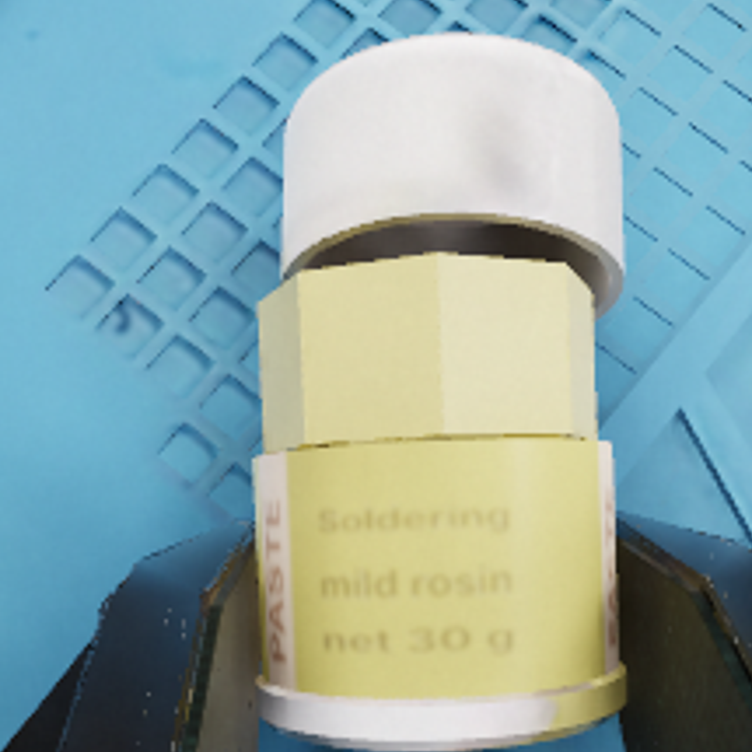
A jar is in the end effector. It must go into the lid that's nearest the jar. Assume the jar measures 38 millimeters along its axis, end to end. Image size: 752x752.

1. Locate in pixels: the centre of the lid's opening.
(451,295)
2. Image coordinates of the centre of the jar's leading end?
(425,297)
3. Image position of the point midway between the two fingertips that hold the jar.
(427,534)
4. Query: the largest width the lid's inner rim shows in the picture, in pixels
315 px
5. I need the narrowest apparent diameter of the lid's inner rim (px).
131 px
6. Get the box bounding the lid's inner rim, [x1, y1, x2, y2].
[294, 219, 610, 351]
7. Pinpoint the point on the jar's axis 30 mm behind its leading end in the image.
(437,623)
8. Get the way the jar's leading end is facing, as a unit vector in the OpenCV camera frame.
[-0.04, -1.00, -0.04]
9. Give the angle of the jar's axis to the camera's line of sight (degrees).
78°
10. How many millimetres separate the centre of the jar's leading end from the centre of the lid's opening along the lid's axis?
4.4 mm
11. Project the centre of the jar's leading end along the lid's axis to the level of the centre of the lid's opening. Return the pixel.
(425,252)
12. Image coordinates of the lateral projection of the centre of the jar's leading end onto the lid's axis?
(451,336)
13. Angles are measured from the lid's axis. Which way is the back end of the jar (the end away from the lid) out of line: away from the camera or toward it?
Away from the camera
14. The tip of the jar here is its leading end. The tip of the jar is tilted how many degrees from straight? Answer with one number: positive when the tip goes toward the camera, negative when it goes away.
+11°
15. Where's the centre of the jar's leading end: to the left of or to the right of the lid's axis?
Left
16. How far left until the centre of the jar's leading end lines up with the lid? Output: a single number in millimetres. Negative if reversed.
-2.5
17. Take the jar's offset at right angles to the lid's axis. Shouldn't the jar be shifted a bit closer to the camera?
No
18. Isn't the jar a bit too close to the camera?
Yes
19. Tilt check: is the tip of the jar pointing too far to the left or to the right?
left
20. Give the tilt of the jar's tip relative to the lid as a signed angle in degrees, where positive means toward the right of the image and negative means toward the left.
-2°
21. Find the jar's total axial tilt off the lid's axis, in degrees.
11°
